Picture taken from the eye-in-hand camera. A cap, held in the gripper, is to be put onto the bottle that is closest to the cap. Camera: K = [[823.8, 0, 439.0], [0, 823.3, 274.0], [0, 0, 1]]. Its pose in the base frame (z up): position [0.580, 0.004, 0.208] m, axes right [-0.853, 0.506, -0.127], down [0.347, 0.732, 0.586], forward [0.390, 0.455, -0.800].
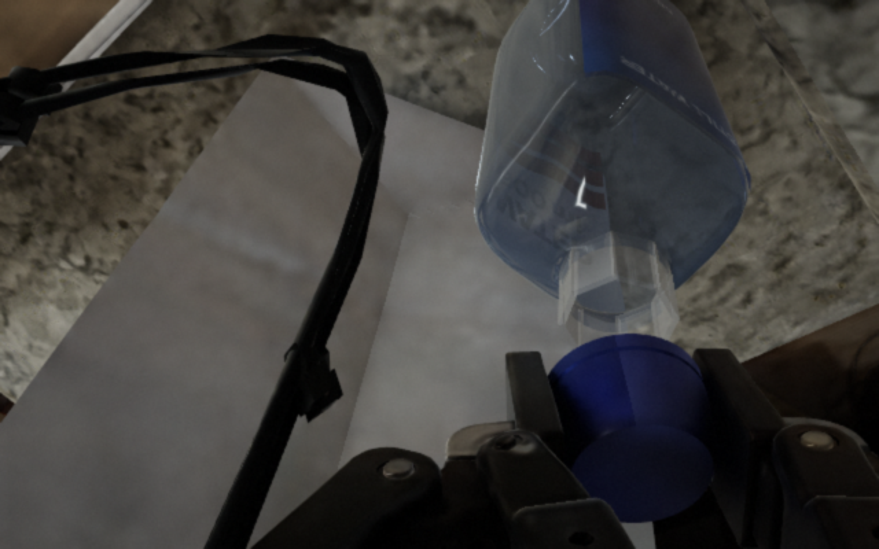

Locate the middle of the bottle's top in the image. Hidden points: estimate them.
(618, 322)
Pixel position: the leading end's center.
(620, 393)
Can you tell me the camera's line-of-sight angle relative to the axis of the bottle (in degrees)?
39
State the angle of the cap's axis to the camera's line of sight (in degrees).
44
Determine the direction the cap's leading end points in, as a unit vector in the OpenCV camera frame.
[0.01, -0.56, 0.83]
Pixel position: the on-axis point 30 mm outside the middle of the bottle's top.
(625, 421)
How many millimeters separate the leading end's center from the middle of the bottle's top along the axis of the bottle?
23.3 mm
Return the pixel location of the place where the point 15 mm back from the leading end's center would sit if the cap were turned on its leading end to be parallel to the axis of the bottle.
(624, 450)
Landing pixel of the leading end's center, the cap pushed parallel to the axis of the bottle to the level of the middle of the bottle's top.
(615, 319)
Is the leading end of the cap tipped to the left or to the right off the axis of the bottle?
left
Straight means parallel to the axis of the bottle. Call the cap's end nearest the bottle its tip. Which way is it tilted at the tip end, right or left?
left
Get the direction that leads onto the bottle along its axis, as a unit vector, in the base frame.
[0.00, 0.00, -1.00]
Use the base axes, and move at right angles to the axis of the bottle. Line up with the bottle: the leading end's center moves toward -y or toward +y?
+y
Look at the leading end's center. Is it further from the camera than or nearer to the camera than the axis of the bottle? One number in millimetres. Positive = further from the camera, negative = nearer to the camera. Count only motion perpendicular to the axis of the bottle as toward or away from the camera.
-1.0
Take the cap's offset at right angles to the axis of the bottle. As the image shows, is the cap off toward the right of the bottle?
No
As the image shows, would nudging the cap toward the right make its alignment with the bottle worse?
No
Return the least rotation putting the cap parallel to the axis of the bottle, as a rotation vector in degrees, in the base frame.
[2, 7, 0]
